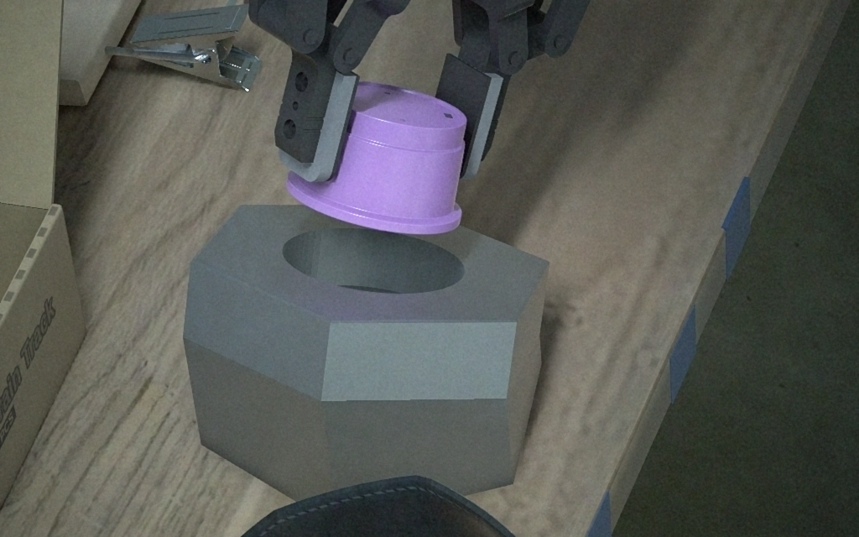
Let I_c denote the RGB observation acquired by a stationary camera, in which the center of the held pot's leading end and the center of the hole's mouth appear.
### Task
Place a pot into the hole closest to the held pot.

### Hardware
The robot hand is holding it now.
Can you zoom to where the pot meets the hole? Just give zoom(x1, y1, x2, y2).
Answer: zoom(190, 0, 560, 370)
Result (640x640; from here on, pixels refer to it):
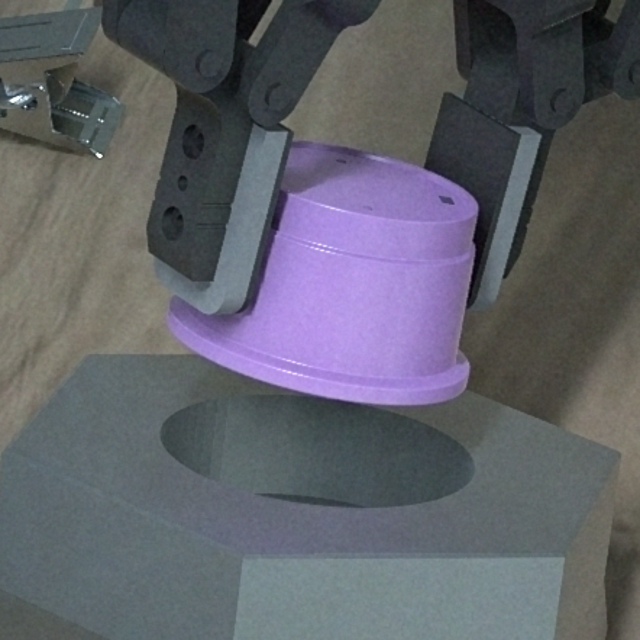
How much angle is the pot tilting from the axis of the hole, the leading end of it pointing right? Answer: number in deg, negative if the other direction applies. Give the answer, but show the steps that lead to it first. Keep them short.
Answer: Leading end at (316, 351)
30 mm back along its center line: (350, 200)
If it were straight, that would be at (334, 199)
The difference has a component of 16.1 px right
At about 5.36 px/mm, that's 16.1 / 5.36 = 3.0 mm
Its rear end leans asin(3.0 / 30) = 6° that way, so its leading end points left
Answer: -6
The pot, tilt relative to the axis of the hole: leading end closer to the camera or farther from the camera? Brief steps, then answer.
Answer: If it were straight, the pot would be seen about 71° from end-on
It's seen about 74° from end-on
Its rear end leans 74 - 71 = 3° farther from the camera, so its leading end points closer to the camera
Answer: closer
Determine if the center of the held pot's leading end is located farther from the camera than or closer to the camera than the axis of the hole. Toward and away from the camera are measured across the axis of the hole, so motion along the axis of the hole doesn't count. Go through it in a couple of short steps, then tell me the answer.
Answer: Leading end at (316, 351), hole at (317, 449)
Gap along the axis ≈ 18.7 mm
Pushed straight in, it lands at (304, 444)
Its miss has a component of 4.1 px farther from the camera
Scale that way ≈ 1.78 px/mm
Offset = 4.1 / 1.78 = 2.3 mm
Answer: farther
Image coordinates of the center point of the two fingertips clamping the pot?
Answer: (327, 279)
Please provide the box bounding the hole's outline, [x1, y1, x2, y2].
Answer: [159, 394, 474, 507]
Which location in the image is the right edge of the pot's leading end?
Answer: (466, 384)
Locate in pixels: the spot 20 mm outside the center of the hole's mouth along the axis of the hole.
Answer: (329, 350)
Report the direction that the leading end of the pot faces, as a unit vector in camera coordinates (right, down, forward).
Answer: [-0.22, 0.93, 0.29]
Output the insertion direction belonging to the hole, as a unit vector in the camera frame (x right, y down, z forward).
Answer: [-0.12, 0.93, 0.34]
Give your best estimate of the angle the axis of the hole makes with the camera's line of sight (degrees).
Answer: 70 degrees
